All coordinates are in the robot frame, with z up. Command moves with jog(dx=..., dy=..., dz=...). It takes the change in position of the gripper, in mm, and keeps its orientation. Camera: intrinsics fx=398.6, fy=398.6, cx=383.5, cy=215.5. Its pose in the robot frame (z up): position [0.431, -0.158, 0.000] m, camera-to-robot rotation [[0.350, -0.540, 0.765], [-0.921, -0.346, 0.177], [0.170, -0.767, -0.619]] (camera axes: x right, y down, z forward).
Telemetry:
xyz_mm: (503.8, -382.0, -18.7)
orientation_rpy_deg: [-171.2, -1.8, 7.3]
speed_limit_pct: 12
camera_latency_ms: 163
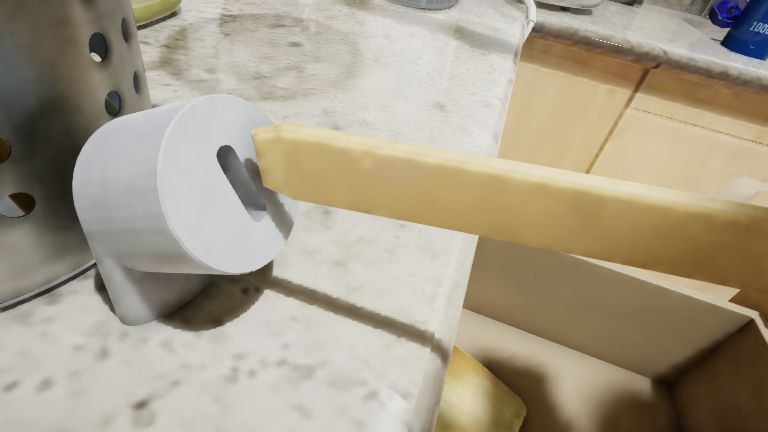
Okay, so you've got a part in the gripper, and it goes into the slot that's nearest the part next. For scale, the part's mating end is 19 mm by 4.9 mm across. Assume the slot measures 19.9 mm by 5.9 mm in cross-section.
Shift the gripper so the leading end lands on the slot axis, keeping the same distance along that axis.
jog(dx=-3.5, dy=-2.2, dz=-4.2)
